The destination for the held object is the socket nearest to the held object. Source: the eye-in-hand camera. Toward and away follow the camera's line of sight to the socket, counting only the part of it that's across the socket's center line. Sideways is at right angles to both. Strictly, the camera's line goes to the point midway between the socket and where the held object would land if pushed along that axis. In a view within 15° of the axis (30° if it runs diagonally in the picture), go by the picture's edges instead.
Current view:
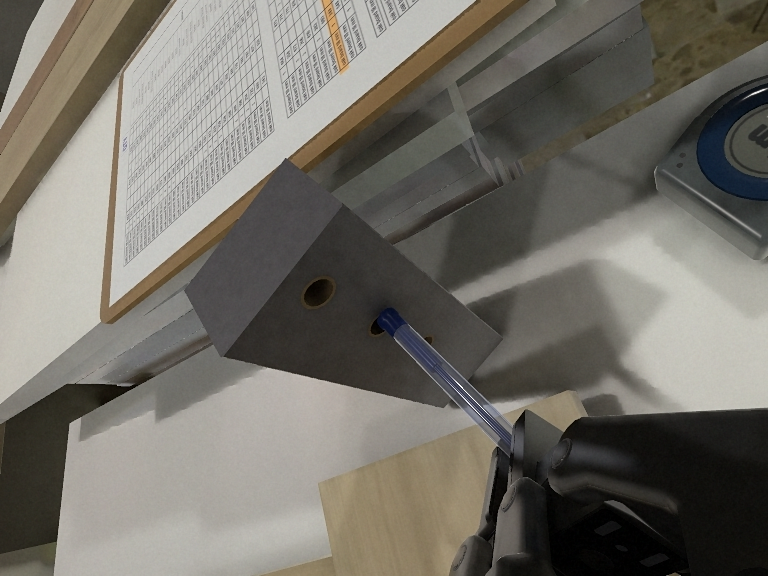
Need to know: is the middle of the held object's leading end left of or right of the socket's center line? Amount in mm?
right, 3.5 mm

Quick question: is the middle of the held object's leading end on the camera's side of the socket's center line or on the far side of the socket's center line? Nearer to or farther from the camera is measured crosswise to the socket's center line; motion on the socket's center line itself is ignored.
camera's side

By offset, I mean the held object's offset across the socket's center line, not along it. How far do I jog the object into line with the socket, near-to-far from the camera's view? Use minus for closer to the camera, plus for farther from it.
+3.3 mm

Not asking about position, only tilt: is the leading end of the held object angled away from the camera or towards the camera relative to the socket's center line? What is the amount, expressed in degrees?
away, 1°

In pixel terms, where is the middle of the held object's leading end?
(386, 316)

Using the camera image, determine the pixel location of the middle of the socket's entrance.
(381, 324)

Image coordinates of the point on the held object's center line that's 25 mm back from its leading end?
(427, 357)

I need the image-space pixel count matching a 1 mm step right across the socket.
2.5

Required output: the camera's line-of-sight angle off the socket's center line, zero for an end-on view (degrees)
57°

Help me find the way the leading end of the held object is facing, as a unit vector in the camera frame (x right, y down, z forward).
[-0.58, -0.55, 0.60]

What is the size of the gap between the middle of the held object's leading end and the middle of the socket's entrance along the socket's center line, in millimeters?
1.2 mm

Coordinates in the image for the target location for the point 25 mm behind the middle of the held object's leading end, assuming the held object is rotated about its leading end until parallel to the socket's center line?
(428, 357)

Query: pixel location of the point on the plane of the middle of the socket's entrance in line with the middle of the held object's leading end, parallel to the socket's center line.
(384, 314)

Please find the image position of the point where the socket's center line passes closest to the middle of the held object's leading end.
(383, 326)
